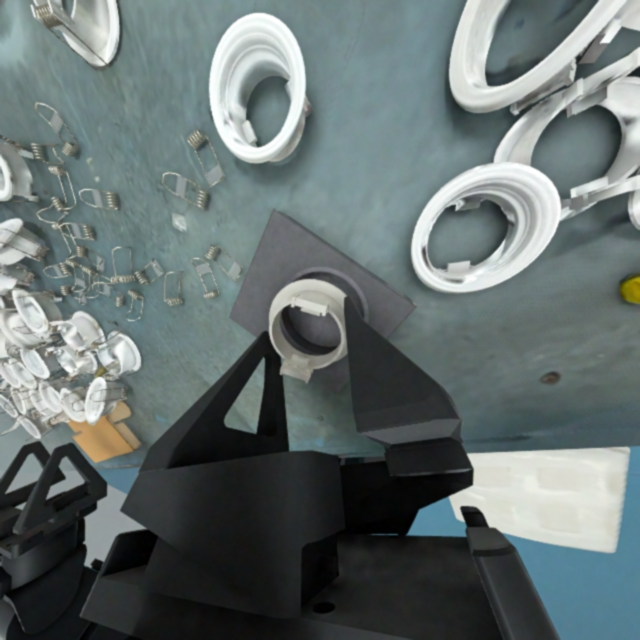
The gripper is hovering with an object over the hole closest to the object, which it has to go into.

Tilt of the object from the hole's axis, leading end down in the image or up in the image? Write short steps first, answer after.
Leading end at x=312, y=324
20 mm back along its center line: x=304, y=338
If it were straight, that would be at x=302, y=336
The difference has a component of 1.5 px down in the image
At about 1.58 px/mm, that's 1.5 / 1.58 = 0.9 mm
Its back end leans asin(0.9 / 20) = 3° that way, so its leading end points up in the image
Answer: up

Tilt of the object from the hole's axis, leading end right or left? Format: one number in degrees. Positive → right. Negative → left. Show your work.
Leading end at x=312, y=324
20 mm back along its center line: x=304, y=338
If it were straight, that would be at x=302, y=336
The difference has a component of 2.2 px right
At about 1.63 px/mm, that's 2.2 / 1.63 = 1.3 mm
Its back end leans asin(1.3 / 20) = 4° that way, so its leading end points left
Answer: -4

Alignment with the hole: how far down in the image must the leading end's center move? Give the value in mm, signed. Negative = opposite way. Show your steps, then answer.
Leading end at x=312, y=324, hole at x=320, y=315
Gap along the axis ≈ 14.6 mm
Pushed straight in, it lands at x=318, y=318
Its miss has a component of 2.9 px down in the image
Scale that way ≈ 1.27 px/mm
Offset = 2.9 / 1.27 = 2.3 mm
Answer: -2.3

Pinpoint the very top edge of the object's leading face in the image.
x=311, y=278

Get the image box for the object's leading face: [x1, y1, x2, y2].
[269, 279, 358, 363]

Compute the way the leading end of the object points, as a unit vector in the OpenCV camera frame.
[0.20, -0.36, 0.91]

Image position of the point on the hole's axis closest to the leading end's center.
x=314, y=321
